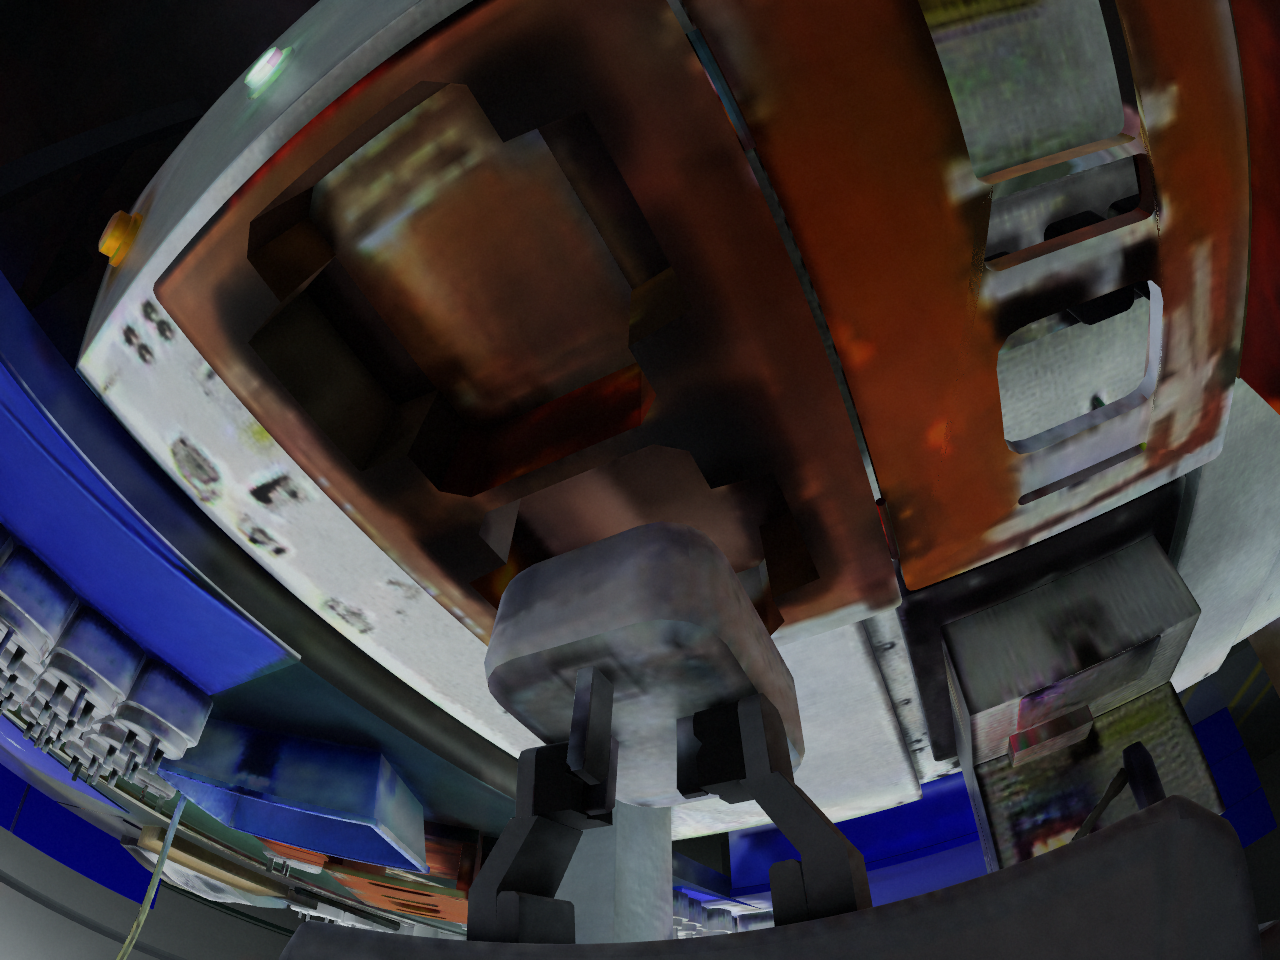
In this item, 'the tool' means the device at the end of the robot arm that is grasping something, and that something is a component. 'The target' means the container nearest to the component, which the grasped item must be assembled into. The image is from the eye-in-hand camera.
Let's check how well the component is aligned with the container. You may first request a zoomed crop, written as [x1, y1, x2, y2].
[310, 320, 930, 940]
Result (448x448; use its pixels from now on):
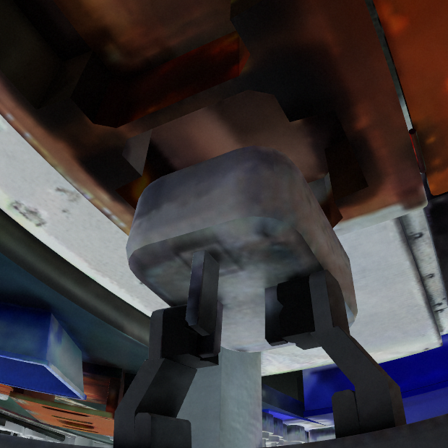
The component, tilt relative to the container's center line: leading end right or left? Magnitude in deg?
1° right
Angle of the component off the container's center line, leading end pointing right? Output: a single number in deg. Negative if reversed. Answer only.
1
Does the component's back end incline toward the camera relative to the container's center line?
yes
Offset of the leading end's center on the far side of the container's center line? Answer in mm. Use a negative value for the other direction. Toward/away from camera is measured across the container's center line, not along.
-0.5
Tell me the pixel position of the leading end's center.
(252, 231)
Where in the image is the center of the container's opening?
(241, 190)
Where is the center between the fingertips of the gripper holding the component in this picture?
(243, 295)
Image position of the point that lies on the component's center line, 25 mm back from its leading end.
(251, 290)
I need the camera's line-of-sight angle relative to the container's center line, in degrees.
50
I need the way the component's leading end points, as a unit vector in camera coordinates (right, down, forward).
[0.03, -0.58, 0.81]
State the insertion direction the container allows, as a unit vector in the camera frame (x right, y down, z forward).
[0.01, -0.64, 0.77]
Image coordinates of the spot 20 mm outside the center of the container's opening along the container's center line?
(241, 232)
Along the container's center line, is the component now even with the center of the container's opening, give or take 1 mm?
no
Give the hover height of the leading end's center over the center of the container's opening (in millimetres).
19.9
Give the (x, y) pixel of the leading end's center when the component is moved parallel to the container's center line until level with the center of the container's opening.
(251, 189)
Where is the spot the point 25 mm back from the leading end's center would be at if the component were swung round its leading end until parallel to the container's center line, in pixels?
(253, 293)
